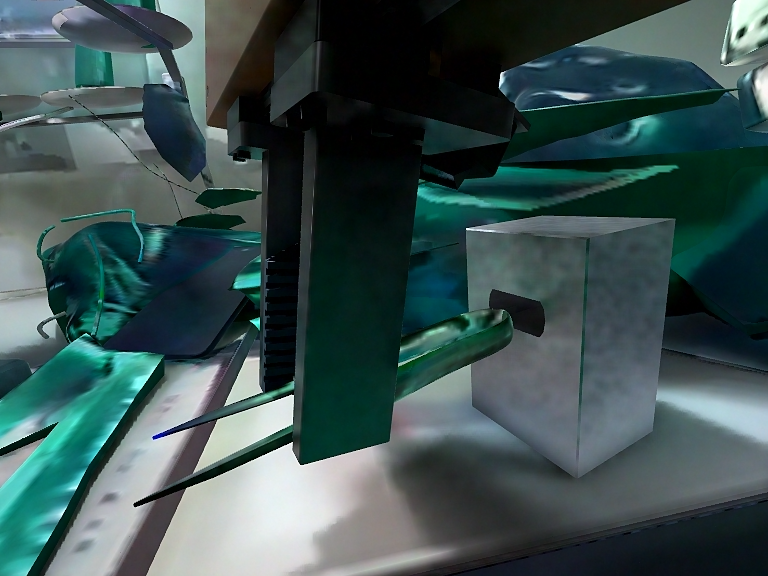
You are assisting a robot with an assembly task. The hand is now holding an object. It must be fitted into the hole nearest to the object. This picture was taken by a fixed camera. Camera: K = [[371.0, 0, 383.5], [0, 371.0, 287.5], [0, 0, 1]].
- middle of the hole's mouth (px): (514, 311)
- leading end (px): (506, 320)
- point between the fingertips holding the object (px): (317, 406)
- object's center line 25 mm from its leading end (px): (450, 344)
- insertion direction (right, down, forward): [0.88, -0.20, 0.43]
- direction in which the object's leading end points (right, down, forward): [0.88, -0.27, 0.39]
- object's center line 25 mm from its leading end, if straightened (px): (450, 338)
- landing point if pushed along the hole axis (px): (513, 318)

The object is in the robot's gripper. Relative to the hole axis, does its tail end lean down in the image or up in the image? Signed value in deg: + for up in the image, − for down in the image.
-3.7

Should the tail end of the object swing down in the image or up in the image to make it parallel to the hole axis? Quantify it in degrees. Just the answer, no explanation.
3.7 degrees up

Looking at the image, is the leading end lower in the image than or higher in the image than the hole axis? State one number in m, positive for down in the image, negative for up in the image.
0.0021

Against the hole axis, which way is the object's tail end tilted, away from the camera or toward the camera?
away

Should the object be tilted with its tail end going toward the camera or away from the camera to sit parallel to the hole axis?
toward

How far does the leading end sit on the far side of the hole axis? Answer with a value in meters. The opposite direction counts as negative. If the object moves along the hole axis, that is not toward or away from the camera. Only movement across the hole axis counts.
0.0018

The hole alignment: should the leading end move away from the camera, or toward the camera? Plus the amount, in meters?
0.0018 m toward

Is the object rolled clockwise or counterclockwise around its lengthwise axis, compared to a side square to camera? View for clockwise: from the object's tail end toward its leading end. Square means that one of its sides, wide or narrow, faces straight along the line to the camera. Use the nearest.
clockwise
